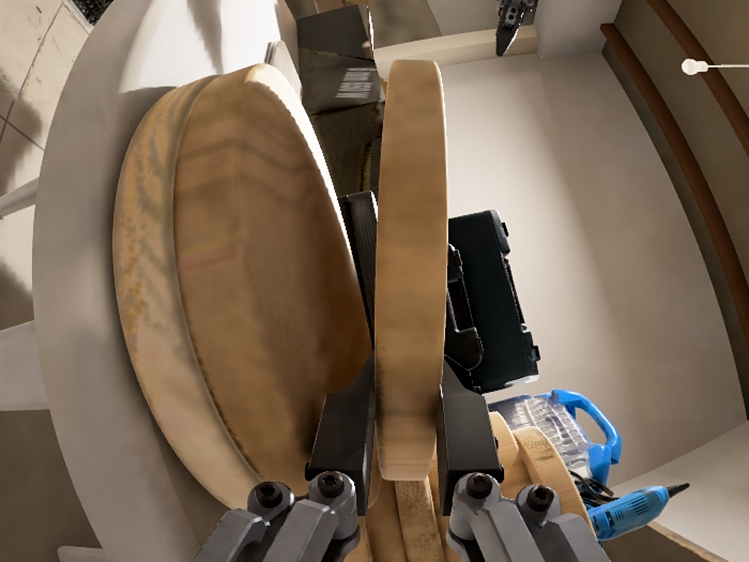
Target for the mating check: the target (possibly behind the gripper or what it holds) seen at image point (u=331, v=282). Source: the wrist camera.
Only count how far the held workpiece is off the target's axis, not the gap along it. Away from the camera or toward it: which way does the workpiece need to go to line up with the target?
toward

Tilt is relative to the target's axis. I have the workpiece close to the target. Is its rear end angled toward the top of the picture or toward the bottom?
Bottom

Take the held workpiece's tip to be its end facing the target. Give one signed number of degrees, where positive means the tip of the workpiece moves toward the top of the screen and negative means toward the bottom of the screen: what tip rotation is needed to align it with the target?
-15
